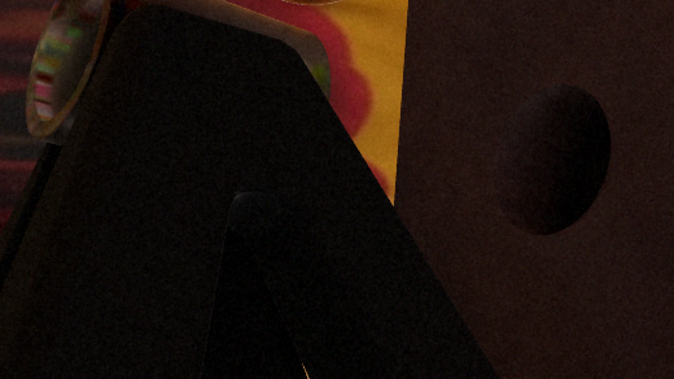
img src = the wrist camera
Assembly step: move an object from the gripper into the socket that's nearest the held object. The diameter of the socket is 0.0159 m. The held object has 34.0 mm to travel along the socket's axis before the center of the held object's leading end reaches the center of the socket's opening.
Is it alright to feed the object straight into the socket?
Not yet. Tilt the object's tail end 3 degrees up in the image, pivoting on its leading end. Move the object 6 mm up in the image and 4 mm away from the camera. Then slide it straight in.
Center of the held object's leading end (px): x=280, y=112
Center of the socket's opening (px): x=549, y=157
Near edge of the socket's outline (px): x=605, y=178
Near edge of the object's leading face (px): x=322, y=133
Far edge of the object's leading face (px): x=243, y=95
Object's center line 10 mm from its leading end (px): x=178, y=80
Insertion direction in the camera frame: [0.80, 0.40, 0.44]
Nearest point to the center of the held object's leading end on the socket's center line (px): x=286, y=44
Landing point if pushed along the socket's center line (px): x=553, y=221
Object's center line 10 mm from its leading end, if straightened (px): x=181, y=74
